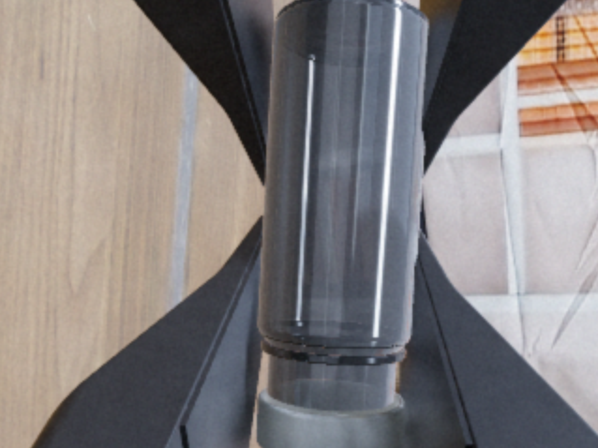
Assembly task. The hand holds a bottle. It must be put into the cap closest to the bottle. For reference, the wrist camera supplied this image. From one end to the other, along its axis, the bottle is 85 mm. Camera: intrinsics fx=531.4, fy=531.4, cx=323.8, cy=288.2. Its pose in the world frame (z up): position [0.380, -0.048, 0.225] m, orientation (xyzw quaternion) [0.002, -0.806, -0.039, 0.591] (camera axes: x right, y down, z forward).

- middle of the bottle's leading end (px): (330, 393)
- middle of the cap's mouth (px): (331, 395)
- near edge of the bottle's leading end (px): (329, 410)
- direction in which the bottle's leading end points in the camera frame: [-0.06, 1.00, 0.05]
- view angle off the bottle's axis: 76°
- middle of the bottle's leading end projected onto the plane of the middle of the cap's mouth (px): (330, 397)
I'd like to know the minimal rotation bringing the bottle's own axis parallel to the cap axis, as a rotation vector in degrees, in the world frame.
[1, 0, 1]
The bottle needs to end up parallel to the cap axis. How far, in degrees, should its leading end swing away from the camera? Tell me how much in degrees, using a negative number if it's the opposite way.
1
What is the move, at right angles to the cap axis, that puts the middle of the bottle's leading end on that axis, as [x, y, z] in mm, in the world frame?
[-1.9, 0.0, -0.2]
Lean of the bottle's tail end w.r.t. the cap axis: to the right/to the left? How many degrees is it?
right, 1°
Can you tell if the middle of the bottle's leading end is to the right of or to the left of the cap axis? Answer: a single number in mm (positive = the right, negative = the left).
0
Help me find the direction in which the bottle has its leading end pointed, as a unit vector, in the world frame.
[0.02, 1.00, -0.01]
